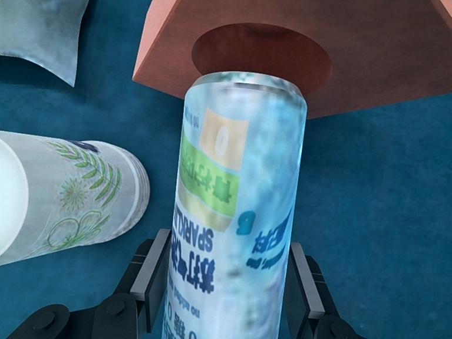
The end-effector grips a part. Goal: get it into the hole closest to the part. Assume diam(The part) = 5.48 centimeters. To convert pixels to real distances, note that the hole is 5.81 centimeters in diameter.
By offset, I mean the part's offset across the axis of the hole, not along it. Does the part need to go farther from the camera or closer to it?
Closer to the camera, by 7.9 mm.
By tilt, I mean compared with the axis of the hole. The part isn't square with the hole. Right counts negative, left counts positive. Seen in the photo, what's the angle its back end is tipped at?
-4.0°
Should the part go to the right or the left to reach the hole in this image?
The right
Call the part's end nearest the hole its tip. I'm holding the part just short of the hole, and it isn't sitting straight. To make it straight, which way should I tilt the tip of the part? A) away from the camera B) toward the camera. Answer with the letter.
A
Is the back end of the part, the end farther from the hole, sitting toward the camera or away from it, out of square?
Away from it
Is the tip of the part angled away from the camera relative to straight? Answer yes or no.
no
